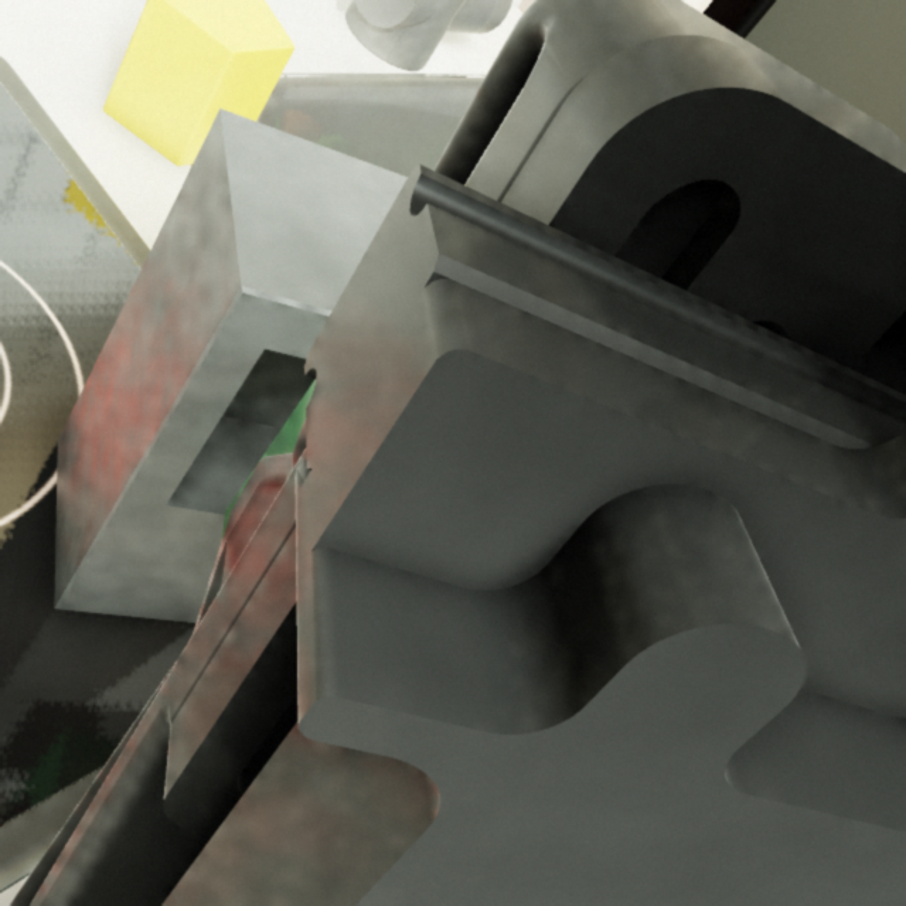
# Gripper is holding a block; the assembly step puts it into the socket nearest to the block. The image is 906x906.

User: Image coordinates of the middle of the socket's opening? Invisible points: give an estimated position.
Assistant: [292, 449]
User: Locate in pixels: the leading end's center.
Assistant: [348, 471]
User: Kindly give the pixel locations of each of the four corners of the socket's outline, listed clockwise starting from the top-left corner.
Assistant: [264, 348], [428, 389], [315, 529], [165, 505]
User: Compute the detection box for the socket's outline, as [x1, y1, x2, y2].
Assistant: [165, 348, 428, 529]
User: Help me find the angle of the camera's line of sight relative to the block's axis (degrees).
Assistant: 53
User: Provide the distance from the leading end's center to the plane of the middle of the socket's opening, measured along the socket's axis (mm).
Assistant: 7
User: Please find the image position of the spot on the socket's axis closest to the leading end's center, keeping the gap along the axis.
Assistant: [297, 483]
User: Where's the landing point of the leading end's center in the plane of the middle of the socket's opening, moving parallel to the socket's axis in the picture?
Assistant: [342, 438]
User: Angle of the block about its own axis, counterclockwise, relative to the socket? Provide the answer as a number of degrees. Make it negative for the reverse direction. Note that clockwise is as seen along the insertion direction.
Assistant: 3
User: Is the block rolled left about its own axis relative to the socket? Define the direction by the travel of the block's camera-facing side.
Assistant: yes
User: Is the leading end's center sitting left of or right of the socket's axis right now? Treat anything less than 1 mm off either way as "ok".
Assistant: right
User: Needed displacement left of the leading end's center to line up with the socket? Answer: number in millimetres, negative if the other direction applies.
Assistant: 8
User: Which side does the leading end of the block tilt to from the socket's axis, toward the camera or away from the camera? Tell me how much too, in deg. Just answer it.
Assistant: 1° away
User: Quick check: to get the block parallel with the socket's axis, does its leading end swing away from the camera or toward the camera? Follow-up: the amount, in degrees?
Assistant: 1° toward
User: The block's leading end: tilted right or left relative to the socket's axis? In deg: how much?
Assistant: 11° right
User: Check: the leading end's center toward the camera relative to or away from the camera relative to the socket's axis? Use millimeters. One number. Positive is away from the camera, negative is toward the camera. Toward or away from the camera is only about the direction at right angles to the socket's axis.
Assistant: -1
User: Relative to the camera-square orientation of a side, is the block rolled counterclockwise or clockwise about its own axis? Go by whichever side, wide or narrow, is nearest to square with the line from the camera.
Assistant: clockwise
